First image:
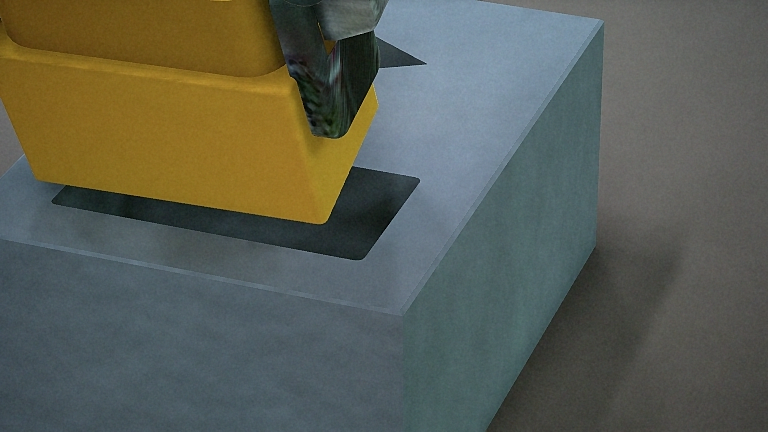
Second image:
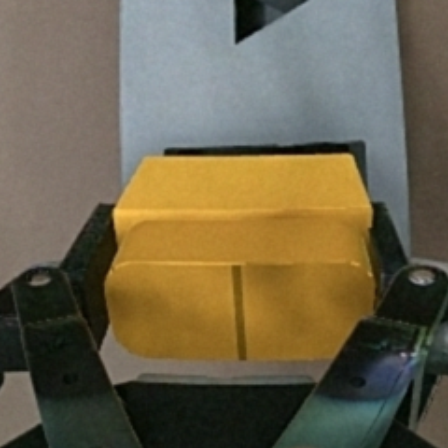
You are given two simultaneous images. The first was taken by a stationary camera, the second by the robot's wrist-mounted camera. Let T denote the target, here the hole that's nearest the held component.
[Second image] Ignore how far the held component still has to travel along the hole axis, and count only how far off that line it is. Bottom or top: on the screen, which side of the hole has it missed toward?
bottom

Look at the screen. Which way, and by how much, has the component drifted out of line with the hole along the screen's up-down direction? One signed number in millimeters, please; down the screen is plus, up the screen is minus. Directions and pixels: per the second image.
+1 mm

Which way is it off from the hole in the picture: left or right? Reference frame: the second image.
Left

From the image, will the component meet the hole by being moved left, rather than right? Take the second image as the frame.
No

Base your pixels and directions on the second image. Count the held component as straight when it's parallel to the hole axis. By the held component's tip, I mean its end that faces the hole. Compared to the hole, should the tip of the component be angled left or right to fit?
Left.

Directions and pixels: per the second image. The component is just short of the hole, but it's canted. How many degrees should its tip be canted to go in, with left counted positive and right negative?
+2°

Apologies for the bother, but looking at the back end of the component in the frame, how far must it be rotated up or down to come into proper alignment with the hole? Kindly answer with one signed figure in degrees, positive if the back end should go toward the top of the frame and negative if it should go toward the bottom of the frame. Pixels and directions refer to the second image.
+22°
